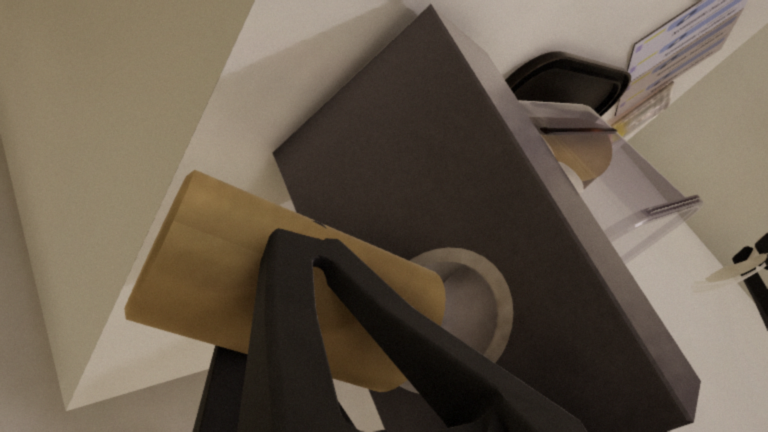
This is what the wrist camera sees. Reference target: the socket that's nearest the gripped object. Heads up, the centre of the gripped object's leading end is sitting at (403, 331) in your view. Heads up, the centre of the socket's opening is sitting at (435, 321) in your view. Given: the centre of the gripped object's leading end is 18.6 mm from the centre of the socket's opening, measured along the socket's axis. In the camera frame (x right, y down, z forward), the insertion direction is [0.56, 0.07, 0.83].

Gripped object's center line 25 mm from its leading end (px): (328, 304)
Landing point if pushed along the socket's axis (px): (434, 324)
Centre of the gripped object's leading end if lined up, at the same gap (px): (405, 327)
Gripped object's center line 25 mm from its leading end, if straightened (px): (351, 342)
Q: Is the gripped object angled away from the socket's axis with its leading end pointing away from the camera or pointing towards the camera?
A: Towards
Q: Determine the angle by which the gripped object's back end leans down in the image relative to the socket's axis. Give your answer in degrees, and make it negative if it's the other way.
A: -27
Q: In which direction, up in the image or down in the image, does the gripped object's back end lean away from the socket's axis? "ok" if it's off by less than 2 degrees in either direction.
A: Up
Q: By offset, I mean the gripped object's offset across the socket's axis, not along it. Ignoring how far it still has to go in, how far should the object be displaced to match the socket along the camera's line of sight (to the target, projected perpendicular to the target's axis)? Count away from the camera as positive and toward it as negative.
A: -0.8 mm
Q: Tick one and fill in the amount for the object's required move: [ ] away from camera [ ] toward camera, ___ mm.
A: Toward camera, 0.8 mm
